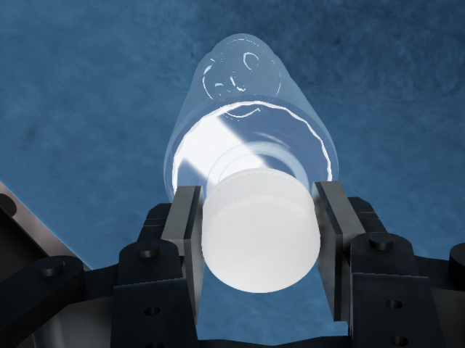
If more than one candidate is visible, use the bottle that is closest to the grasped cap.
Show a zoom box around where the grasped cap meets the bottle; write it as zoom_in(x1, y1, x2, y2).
zoom_in(110, 90, 320, 300)
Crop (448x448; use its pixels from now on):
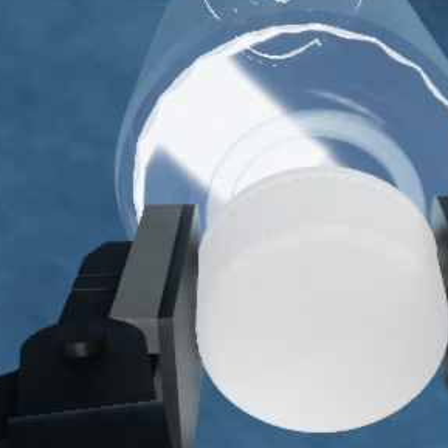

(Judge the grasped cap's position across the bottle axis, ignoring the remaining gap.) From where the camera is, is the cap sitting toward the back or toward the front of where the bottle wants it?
back

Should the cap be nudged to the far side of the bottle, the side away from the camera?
No

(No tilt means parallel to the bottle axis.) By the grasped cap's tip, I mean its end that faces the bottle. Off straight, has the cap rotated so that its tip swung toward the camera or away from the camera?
Toward the camera

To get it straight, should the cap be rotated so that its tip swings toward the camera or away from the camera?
Away from the camera

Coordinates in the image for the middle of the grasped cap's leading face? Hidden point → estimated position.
[317, 271]

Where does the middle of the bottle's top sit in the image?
[315, 222]

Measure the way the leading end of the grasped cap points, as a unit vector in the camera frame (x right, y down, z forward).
[-0.01, -0.47, 0.88]

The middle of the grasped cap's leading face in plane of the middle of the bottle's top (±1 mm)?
no

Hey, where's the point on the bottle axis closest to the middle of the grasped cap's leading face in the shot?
[319, 257]

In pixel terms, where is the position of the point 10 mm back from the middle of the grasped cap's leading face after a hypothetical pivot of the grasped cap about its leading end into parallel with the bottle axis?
[320, 304]

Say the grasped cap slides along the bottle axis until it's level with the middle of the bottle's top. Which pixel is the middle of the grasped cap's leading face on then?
[313, 235]
